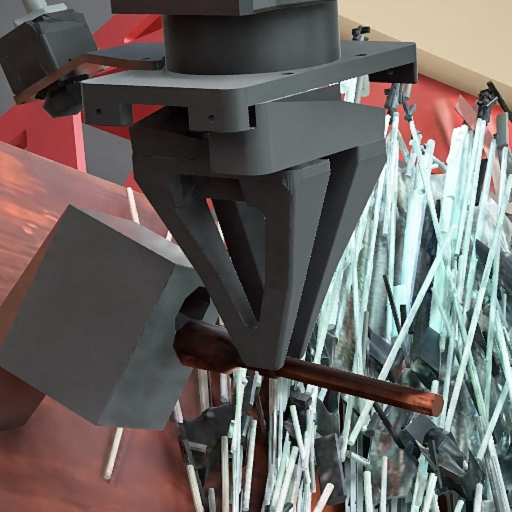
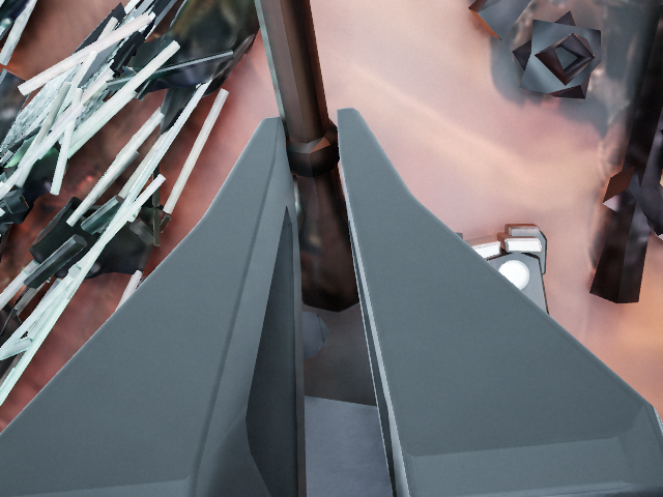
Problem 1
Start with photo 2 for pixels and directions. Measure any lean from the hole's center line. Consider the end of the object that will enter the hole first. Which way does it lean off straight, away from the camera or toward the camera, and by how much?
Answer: Away from the camera, 16°
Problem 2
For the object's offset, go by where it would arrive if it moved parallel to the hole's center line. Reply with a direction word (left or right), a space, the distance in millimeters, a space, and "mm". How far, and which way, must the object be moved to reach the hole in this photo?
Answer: left 13.4 mm
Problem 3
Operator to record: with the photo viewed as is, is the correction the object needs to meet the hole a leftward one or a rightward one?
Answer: Leftward
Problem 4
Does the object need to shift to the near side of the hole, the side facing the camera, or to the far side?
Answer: near
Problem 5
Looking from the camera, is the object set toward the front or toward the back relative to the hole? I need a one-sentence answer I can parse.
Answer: It is set toward the back.
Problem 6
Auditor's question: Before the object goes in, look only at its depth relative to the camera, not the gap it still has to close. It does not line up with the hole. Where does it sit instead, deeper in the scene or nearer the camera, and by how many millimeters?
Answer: Deeper in the scene, 2.3 mm
